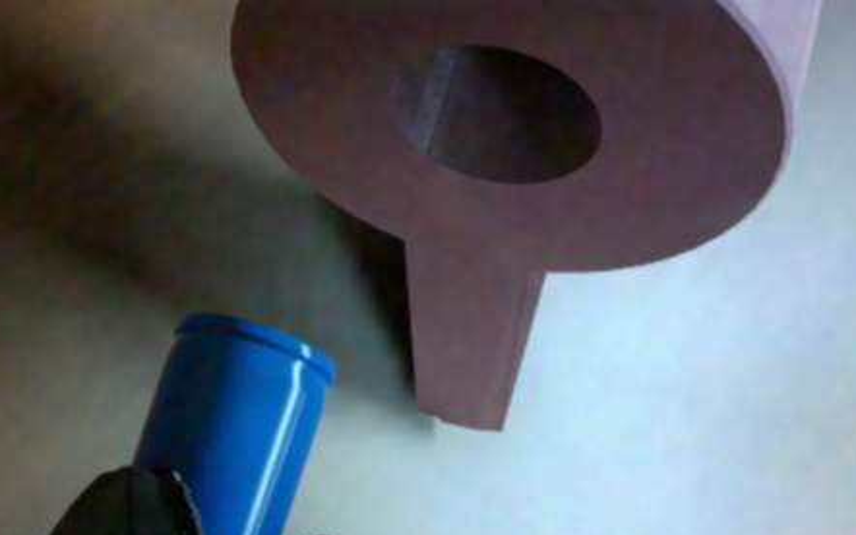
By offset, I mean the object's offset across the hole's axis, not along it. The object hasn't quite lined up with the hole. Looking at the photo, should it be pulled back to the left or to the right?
It should be pulled back to the right.
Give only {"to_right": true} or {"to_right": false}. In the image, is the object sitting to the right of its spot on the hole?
{"to_right": false}
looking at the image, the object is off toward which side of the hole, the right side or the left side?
the left side
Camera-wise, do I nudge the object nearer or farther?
nearer
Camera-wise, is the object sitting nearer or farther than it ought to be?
farther
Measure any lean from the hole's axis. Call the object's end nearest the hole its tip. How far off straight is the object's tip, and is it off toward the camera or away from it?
10°, toward the camera
